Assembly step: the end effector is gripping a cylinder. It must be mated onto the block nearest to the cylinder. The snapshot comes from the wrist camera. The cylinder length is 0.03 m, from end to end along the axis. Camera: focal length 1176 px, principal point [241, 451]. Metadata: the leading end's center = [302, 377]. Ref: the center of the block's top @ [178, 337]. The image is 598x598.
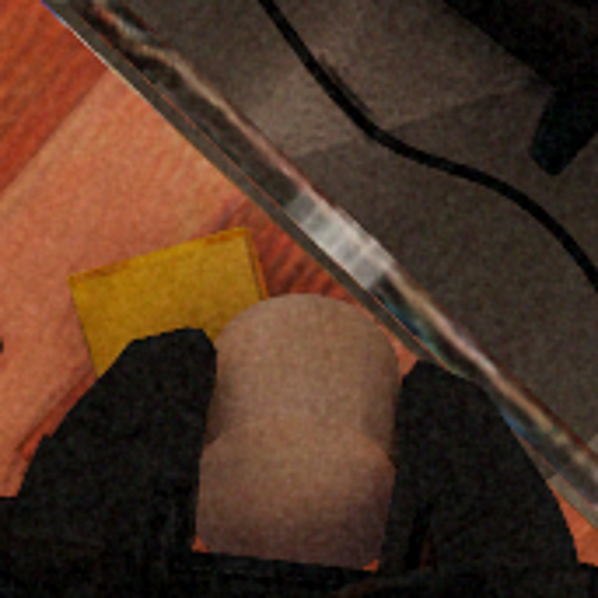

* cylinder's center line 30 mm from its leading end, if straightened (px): [305, 407]
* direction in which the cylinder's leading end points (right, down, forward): [0.08, -0.60, 0.80]
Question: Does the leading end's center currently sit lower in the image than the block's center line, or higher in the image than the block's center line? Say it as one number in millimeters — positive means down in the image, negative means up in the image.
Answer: 5
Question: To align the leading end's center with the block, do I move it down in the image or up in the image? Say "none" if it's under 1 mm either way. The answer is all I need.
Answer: up
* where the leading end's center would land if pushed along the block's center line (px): [302, 370]
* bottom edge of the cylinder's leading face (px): [303, 454]
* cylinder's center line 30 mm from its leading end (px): [294, 504]
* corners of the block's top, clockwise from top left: [63, 276], [244, 225], [291, 398], [114, 445]
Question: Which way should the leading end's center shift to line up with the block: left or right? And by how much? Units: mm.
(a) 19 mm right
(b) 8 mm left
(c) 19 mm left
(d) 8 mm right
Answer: c
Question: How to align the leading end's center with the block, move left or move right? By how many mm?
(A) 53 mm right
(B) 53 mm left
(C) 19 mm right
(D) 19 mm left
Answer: D
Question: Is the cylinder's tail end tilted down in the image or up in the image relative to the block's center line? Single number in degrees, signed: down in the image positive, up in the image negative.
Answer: 26
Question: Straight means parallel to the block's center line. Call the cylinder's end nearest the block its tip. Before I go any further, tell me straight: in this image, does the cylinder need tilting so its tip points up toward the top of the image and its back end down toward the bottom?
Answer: No
